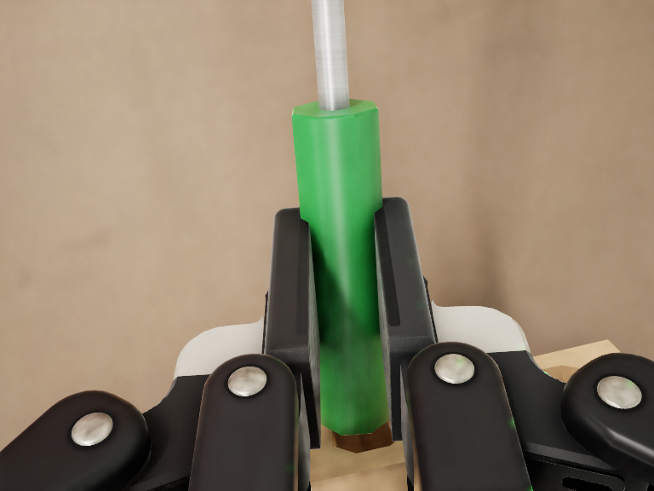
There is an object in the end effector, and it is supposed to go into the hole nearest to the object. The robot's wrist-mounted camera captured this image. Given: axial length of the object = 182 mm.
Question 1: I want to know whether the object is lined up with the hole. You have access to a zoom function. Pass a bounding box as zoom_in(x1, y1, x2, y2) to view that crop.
zoom_in(160, 160, 490, 490)
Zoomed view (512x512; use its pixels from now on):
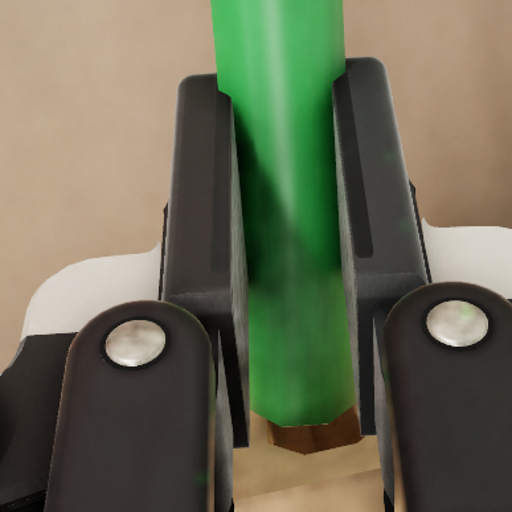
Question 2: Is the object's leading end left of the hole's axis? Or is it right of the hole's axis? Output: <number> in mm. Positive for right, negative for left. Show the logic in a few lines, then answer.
Leading end at (302, 393), hole at (327, 416)
Gap along the axis ≈ 2.2 mm
Pushed straight in, it lands at (306, 408)
Its miss has a component of 18.4 px left
Scale that way ≈ 8.01 px/mm
Offset = 18.4 / 8.01 = 2.3 mm
So: -2.3
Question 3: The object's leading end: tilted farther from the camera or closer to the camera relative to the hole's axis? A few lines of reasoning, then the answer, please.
If it were straight, the object would be seen about 62° from end-on
It's seen about 55° from end-on
Its rear end leans 62 - 55 = 7° closer to the camera, so its leading end points farther from the camera
So: Farther
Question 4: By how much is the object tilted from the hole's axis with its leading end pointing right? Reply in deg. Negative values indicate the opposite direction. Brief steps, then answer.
Leading end at (302, 393)
30 mm back along its center line: (287, 176)
If it were straight, that would be at (242, 171)
The difference has a component of 42.1 px right
At about 8.52 px/mm, that's 42.1 / 8.52 = 4.9 mm
Its rear end leans asin(4.9 / 30) = 9° that way, so its leading end points left
So: -9
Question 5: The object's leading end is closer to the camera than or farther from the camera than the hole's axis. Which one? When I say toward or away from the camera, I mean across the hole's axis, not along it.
Farther
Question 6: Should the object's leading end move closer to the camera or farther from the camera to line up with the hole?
Closer
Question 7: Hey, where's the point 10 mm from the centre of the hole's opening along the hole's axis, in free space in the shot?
(308, 344)
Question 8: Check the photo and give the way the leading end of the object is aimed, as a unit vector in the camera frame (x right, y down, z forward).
[0.07, 0.92, 0.38]
